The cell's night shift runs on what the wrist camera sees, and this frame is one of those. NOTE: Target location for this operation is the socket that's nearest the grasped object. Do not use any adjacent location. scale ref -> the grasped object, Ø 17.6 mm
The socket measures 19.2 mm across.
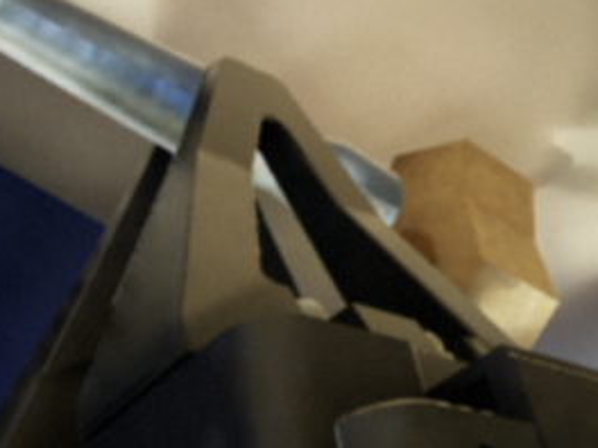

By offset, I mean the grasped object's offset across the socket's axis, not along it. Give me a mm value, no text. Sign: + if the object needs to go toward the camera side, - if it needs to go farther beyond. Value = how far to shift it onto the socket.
-10
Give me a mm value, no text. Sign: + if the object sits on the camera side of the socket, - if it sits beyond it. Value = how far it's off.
10
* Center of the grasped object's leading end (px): (374, 210)
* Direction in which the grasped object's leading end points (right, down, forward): [0.79, 0.46, 0.41]
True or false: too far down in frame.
False
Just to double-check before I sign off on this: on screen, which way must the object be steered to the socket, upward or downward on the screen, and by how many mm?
Downward, 8 mm
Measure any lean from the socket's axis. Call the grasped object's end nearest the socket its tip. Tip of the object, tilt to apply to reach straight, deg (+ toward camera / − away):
-6°
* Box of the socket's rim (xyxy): [373, 227, 435, 308]
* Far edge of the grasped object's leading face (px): (356, 201)
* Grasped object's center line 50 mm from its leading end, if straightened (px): (171, 95)
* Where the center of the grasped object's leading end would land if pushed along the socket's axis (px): (445, 250)
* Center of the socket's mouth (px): (403, 267)
